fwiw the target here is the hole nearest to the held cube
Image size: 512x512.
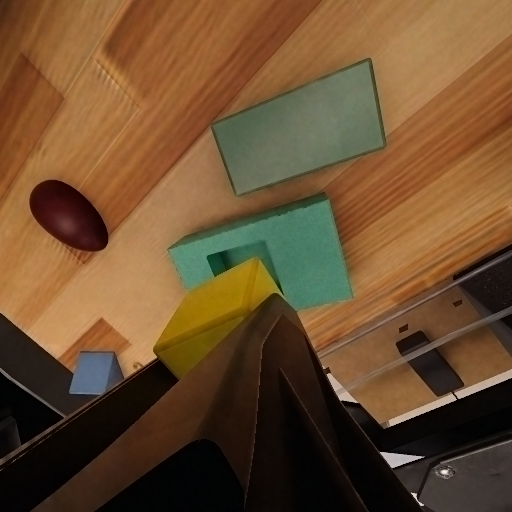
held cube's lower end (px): (244, 306)
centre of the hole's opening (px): (245, 277)
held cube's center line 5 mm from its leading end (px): (242, 315)
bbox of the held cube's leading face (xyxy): [187, 253, 302, 350]
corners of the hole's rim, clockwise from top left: (205, 255), (264, 238), (285, 298), (228, 310)
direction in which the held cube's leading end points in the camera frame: [0.10, -0.41, 0.90]
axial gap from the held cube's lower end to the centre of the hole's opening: 39.5 mm
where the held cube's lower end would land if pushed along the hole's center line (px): (260, 262)
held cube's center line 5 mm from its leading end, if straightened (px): (242, 314)

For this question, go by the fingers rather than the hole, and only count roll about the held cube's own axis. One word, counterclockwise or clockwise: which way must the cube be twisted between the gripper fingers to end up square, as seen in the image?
counterclockwise

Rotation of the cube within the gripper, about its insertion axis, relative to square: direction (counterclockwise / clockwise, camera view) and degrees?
clockwise, 3°

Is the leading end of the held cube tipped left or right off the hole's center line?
left

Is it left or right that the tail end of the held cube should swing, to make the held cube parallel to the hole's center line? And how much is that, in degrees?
left, 4 degrees

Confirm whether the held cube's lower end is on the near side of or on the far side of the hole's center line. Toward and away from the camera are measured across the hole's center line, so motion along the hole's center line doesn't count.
near side

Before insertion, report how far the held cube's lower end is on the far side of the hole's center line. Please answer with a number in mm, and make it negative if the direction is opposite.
-10.2

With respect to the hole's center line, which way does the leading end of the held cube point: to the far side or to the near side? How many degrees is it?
near side, 2 degrees

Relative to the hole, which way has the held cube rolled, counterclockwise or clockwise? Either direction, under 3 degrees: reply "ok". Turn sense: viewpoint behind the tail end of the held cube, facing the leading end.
counterclockwise

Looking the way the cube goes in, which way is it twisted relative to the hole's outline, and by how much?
Counterclockwise, 12°

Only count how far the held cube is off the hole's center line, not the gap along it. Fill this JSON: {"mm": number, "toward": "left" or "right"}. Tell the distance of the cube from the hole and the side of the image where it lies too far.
{"mm": 4.2, "toward": "right"}

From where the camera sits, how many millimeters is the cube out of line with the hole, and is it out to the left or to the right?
4.2 mm, to the right
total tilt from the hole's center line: 4 degrees
